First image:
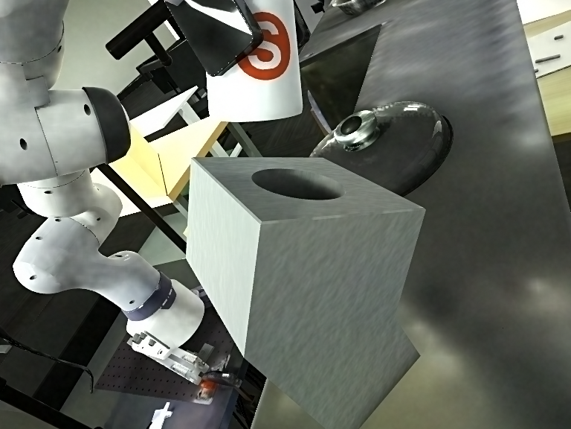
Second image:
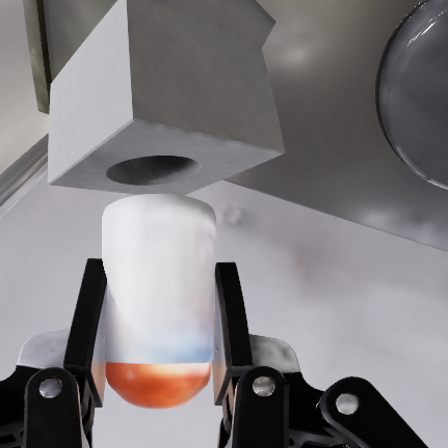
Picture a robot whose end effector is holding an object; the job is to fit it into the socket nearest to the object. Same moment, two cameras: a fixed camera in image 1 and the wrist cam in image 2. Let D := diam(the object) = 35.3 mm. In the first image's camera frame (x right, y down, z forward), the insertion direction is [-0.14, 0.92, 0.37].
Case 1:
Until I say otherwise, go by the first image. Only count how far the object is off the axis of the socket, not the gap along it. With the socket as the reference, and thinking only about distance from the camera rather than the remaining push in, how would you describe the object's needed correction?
Closer to the camera
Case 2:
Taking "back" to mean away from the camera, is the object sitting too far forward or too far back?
too far back
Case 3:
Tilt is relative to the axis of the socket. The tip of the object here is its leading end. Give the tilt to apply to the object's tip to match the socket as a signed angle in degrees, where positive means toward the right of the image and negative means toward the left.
-11°
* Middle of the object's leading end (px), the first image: (256,115)
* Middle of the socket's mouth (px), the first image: (298,182)
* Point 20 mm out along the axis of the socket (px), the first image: (307,130)
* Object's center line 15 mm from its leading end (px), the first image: (253,73)
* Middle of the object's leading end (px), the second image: (159,215)
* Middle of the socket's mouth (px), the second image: (153,172)
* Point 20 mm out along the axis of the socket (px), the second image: (157,223)
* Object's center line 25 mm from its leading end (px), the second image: (158,294)
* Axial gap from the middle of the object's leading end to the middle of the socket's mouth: 21.2 mm
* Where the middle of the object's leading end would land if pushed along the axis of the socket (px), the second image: (154,152)
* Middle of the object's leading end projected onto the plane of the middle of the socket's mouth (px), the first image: (250,168)
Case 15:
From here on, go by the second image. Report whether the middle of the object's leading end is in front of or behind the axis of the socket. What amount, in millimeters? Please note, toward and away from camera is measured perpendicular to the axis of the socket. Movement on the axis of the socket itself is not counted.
21.6 mm in front
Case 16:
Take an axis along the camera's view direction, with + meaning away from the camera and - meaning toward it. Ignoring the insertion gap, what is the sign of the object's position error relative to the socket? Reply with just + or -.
-
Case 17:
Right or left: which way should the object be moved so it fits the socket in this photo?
left
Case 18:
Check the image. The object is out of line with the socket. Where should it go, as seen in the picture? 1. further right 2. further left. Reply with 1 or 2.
2
